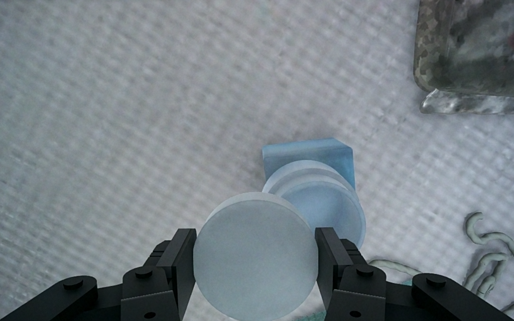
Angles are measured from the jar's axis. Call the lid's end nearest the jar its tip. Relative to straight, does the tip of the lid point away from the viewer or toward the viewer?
away
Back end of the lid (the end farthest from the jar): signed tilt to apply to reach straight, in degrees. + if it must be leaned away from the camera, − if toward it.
4°
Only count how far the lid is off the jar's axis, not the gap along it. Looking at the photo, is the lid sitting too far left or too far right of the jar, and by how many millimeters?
Too far left, 28.2 mm
